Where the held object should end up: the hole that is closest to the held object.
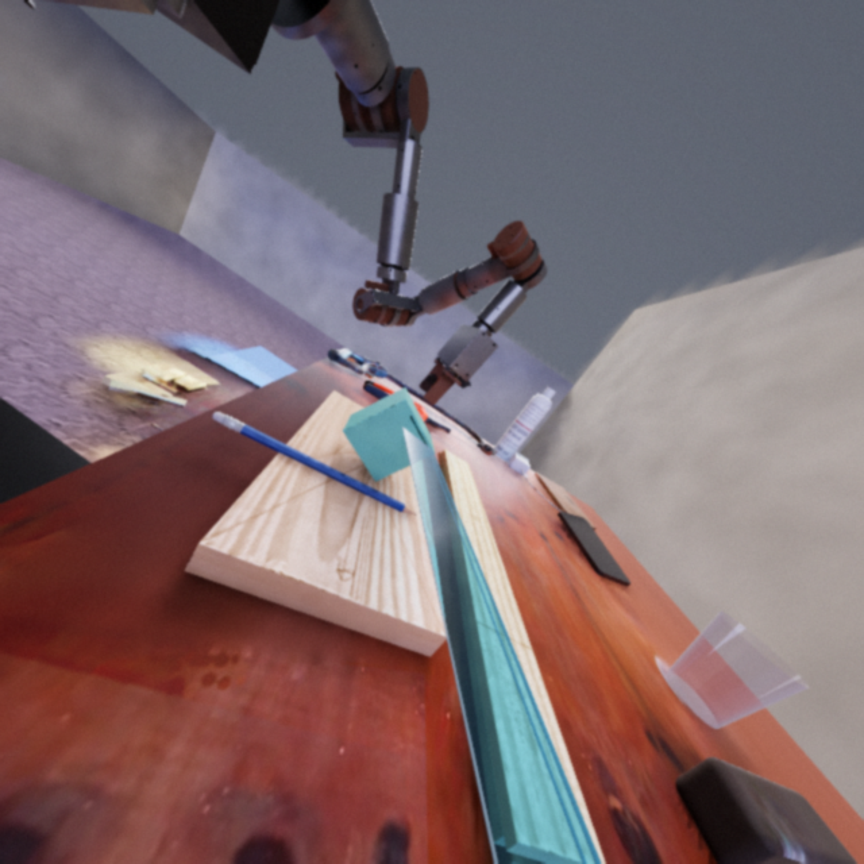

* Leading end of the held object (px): (417, 439)
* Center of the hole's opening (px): (419, 432)
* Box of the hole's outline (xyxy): [409, 415, 429, 448]
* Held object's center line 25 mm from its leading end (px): (421, 451)
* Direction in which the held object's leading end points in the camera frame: [-0.16, -0.34, 0.93]
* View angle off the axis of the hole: 21 deg
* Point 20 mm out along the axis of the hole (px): (420, 441)
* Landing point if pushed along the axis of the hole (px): (417, 432)
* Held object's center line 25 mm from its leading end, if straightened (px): (419, 451)

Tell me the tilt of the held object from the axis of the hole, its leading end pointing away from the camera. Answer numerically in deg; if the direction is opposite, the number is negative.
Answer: 0

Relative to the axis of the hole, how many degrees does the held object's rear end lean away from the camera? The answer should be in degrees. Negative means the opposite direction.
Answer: 0

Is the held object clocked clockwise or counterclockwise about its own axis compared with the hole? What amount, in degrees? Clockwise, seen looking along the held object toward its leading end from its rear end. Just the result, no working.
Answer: 22 deg counterclockwise

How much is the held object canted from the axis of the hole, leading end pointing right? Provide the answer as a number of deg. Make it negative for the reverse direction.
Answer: -4

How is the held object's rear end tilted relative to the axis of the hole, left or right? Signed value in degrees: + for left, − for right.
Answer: -4
